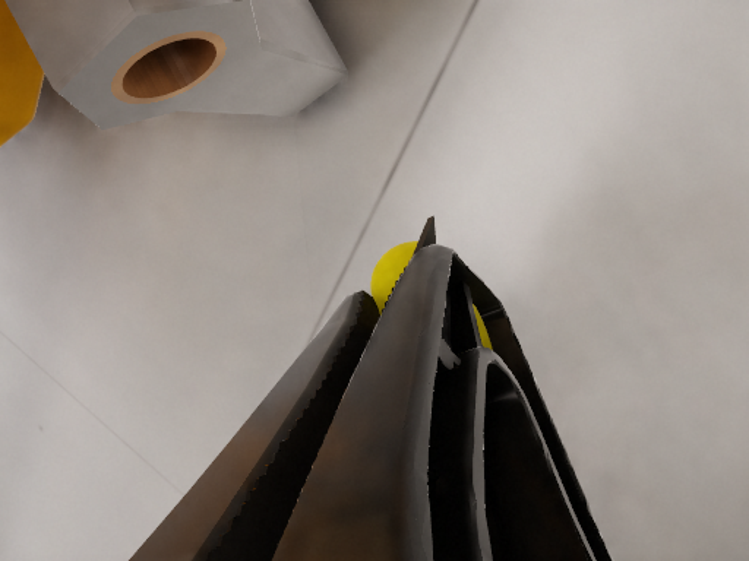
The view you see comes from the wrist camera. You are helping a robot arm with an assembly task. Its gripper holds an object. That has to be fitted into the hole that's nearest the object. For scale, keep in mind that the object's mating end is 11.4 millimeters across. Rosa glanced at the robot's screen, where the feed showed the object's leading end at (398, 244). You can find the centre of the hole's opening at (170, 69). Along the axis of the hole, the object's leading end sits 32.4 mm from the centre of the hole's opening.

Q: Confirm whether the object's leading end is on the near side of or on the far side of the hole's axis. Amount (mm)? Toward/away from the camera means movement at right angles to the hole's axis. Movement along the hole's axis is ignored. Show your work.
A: Leading end at (398, 244), hole at (170, 69)
Gap along the axis ≈ 32.4 mm
Pushed straight in, it lands at (263, 0)
Its miss has a component of 17.6 px to the near side
Scale that way ≈ 4.05 px/mm
Offset = 17.6 / 4.05 = 4.3 mm
Answer: near side, 4.3 mm
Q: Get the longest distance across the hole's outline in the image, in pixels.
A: 101 px
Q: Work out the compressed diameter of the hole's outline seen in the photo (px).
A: 47 px
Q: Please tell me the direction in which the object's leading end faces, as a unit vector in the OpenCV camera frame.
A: [-0.39, -0.92, 0.03]
